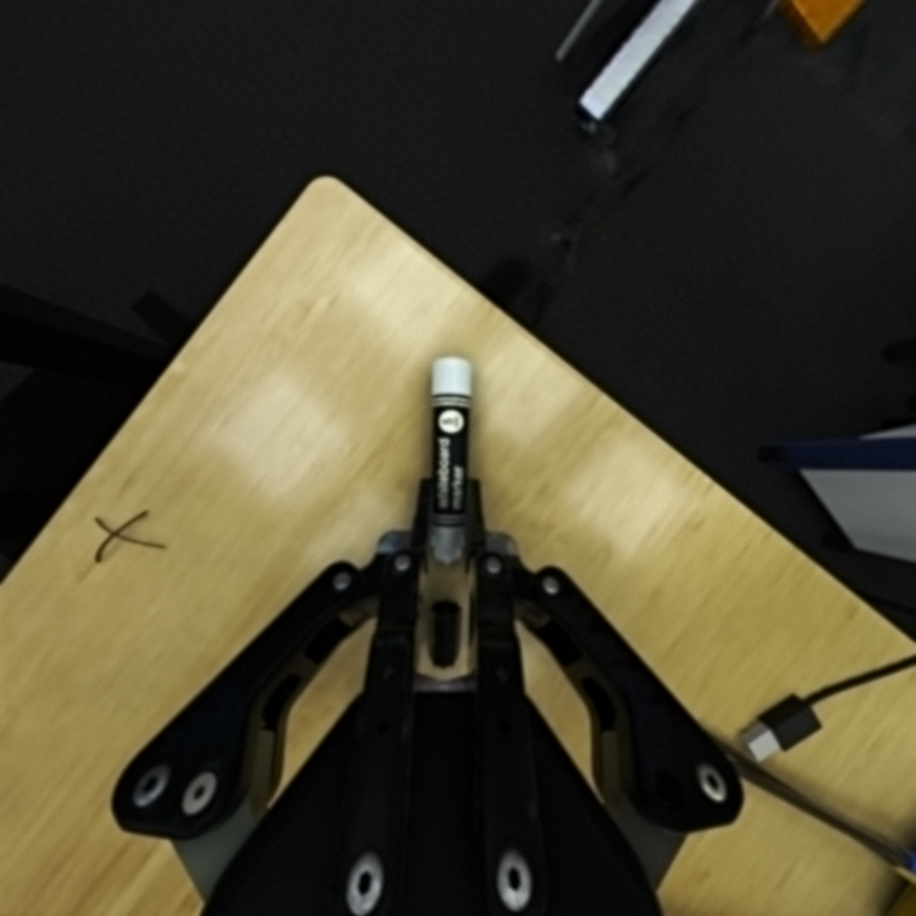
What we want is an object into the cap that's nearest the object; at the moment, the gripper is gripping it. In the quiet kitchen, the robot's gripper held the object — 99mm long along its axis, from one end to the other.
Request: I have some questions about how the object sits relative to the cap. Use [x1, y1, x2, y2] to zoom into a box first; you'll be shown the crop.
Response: [310, 450, 540, 680]
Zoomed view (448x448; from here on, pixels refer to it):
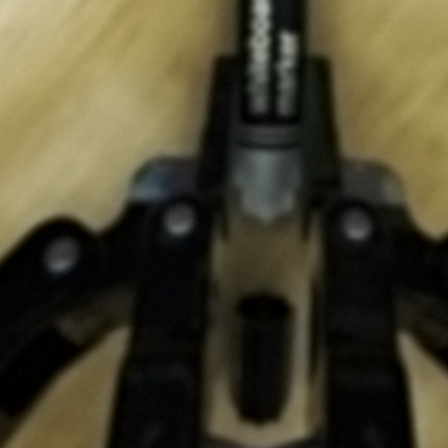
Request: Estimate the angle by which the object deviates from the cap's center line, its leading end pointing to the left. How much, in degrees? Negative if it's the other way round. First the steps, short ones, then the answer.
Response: Leading end at [266, 222]
50 mm back along its center line: [271, 27]
If it were straight, that would be at [274, 27]
The difference has a component of 2.6 px to the left
At about 3.94 px/mm, that's 2.6 / 3.94 = 0.7 mm
Its tail end leans asin(0.7 / 50) = 1° that way, so its leading end points to the right
Answer: -1
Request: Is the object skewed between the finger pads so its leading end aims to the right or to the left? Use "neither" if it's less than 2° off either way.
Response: neither
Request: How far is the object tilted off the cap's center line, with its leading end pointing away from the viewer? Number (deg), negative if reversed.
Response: 1
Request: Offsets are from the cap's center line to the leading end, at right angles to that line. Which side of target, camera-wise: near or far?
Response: Near.
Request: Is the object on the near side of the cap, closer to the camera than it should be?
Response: Yes
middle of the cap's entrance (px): [263, 307]
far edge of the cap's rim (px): [264, 293]
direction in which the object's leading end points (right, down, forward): [-0.03, 1.00, 0.03]
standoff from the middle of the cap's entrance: 23.2 mm
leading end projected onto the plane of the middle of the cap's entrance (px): [263, 311]
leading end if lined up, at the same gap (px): [266, 219]
